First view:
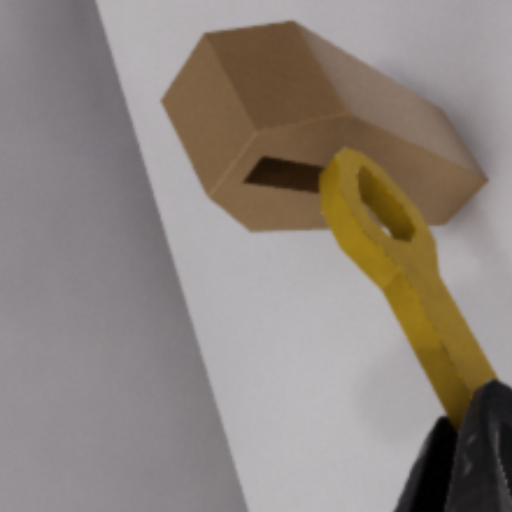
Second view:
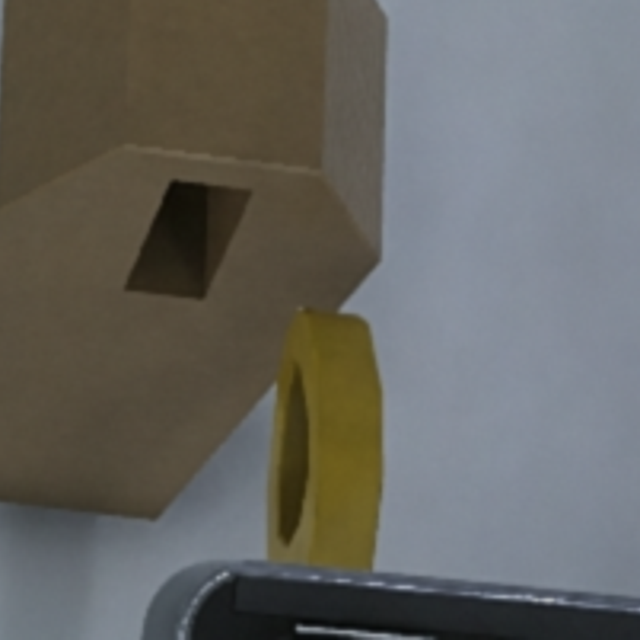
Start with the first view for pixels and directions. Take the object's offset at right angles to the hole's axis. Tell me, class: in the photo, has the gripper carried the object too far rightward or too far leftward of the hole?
It has carried it too far rightward.
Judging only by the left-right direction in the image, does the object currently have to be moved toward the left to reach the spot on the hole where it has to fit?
Yes
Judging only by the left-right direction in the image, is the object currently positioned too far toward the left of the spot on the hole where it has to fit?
No
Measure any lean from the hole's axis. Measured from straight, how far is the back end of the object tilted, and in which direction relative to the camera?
3°, toward the camera
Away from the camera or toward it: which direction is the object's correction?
Away from the camera.
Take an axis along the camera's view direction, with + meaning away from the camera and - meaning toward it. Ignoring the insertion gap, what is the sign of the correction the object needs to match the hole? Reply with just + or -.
+
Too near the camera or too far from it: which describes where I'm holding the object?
Too near the camera.
